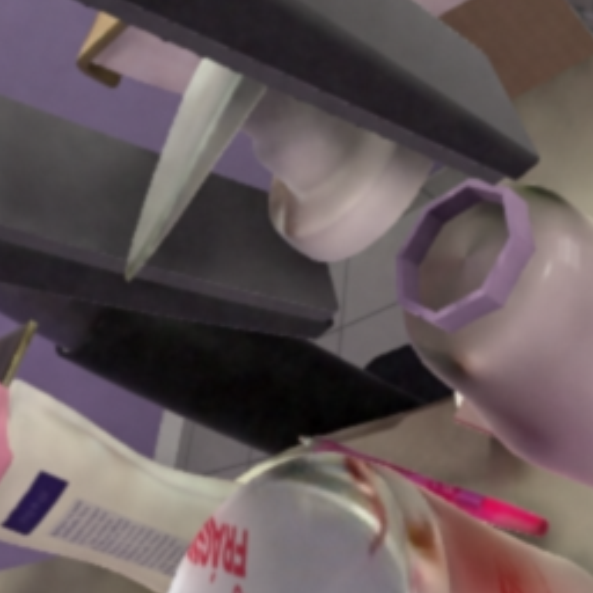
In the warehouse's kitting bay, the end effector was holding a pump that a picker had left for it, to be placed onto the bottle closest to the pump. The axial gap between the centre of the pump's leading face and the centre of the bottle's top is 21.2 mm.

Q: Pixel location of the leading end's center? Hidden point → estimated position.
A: [369, 170]
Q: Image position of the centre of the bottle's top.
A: [451, 246]
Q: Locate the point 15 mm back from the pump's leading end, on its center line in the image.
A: [290, 117]
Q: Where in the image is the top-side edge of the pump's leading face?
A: [429, 83]
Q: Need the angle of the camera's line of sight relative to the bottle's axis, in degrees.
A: 51°
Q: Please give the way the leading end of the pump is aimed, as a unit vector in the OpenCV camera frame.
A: [0.73, 0.52, 0.45]
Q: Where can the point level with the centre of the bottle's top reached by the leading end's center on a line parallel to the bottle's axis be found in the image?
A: [458, 238]
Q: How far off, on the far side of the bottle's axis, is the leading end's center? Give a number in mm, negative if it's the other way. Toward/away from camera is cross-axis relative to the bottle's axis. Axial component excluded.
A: 0
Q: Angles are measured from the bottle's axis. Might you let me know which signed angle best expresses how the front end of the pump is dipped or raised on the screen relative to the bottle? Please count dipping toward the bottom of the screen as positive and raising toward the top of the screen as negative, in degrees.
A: -3°
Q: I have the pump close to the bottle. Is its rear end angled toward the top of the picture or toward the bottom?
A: Bottom
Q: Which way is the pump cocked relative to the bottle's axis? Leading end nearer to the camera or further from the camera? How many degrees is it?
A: Nearer, 1°
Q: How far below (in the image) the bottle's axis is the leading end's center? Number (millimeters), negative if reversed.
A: -2
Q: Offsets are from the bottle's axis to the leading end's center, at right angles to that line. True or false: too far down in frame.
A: False
